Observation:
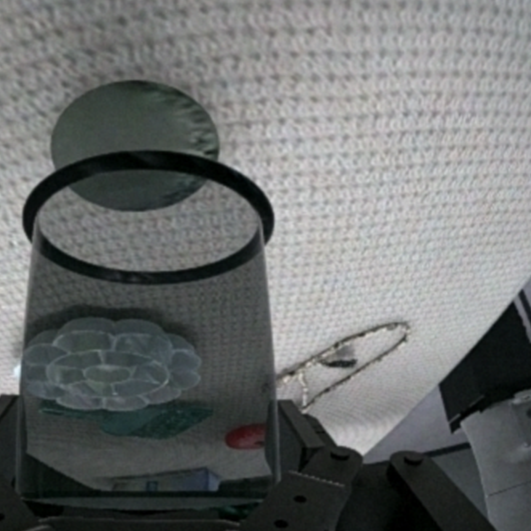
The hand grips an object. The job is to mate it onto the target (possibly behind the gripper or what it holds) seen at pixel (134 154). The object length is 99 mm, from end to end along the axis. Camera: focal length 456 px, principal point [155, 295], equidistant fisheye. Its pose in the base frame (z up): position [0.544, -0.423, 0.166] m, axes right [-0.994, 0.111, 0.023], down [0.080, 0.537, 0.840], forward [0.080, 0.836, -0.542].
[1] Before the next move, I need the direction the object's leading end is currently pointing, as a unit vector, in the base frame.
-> [-0.04, -0.19, -0.98]
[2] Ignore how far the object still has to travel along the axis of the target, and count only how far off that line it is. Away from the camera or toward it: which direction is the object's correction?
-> Away from the camera.
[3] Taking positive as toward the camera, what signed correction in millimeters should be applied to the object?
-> -10 mm
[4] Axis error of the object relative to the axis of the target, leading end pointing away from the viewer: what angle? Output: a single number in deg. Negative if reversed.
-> -11.3
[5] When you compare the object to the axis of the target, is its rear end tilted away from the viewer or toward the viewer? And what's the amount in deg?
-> away, 11.3°
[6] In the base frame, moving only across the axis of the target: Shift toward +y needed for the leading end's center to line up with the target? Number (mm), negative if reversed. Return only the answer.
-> 9
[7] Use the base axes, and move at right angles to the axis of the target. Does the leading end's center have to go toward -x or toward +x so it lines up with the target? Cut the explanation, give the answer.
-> +x
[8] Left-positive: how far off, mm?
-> -5 mm
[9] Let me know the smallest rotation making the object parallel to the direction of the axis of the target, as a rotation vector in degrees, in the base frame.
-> [11, -2, 0]
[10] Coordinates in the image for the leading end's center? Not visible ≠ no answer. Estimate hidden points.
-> [147, 223]
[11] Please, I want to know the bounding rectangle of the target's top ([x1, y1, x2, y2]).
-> [50, 83, 219, 211]
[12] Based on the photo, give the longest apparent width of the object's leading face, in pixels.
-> 242 px
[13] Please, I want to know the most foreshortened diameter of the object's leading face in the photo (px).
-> 128 px
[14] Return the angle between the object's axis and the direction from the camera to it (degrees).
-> 59.5°
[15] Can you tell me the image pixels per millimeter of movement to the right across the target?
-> 2.2
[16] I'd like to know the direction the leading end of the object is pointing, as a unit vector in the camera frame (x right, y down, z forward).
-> [0.00, -0.93, 0.37]
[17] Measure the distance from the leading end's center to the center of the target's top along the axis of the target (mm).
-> 52 mm
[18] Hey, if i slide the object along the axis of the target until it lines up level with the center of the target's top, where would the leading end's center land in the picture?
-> [146, 137]
